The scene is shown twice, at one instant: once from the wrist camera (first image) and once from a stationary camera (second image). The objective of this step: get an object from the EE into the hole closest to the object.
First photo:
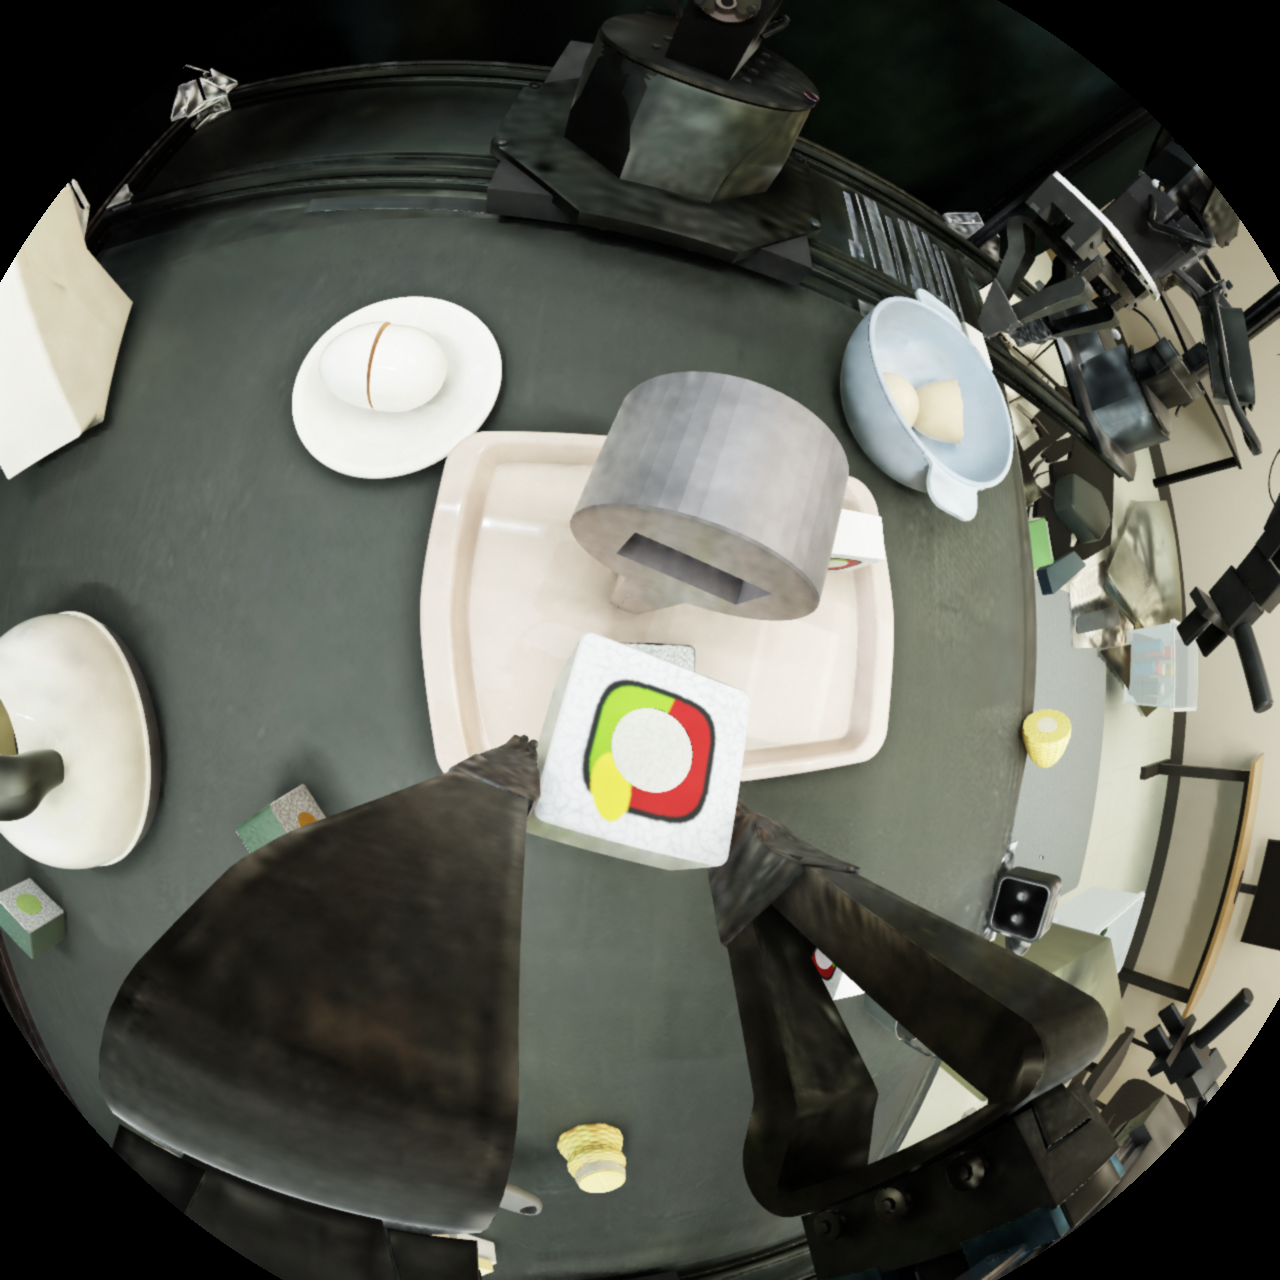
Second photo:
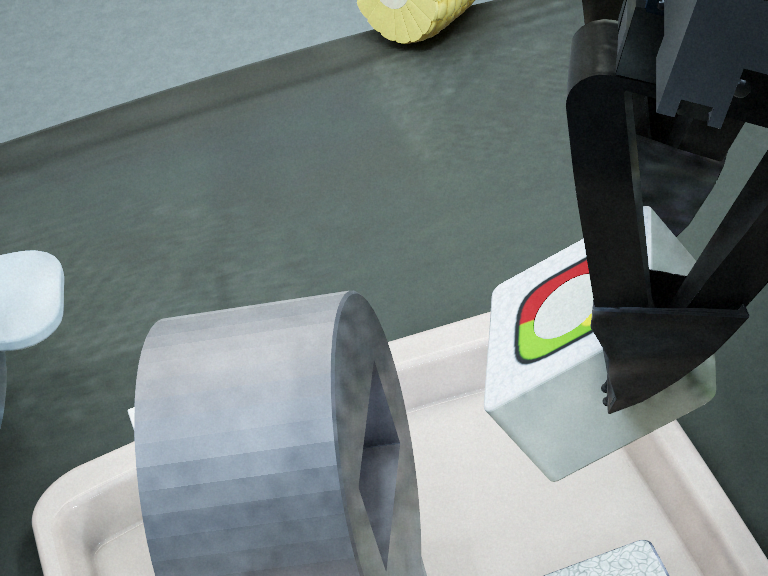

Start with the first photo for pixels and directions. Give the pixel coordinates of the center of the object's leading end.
(652, 680)
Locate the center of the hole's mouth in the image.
(691, 572)
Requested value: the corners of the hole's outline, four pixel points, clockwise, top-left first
(635, 532), (772, 593), (735, 604), (616, 553)
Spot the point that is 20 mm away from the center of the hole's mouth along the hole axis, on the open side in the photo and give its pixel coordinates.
(667, 642)
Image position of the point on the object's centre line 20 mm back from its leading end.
(633, 768)
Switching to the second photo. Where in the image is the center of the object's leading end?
(519, 386)
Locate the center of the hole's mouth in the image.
(380, 464)
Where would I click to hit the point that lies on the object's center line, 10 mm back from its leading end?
(562, 362)
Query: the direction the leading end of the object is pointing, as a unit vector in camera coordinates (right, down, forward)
[-0.79, 0.45, 0.41]
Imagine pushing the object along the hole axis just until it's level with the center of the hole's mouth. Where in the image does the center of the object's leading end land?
(354, 409)
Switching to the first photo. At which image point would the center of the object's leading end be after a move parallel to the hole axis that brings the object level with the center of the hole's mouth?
(698, 547)
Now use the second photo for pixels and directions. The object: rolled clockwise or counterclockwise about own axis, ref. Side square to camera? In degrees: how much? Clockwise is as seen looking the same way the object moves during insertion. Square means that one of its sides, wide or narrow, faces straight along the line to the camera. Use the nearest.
33° counterclockwise
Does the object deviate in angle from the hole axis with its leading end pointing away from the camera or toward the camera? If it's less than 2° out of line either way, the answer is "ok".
away
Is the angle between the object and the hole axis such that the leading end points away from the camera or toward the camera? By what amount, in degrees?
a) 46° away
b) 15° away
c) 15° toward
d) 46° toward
b
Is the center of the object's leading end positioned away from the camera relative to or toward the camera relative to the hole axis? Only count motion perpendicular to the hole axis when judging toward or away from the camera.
toward
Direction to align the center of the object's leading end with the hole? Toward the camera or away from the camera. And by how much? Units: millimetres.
16.2 mm away
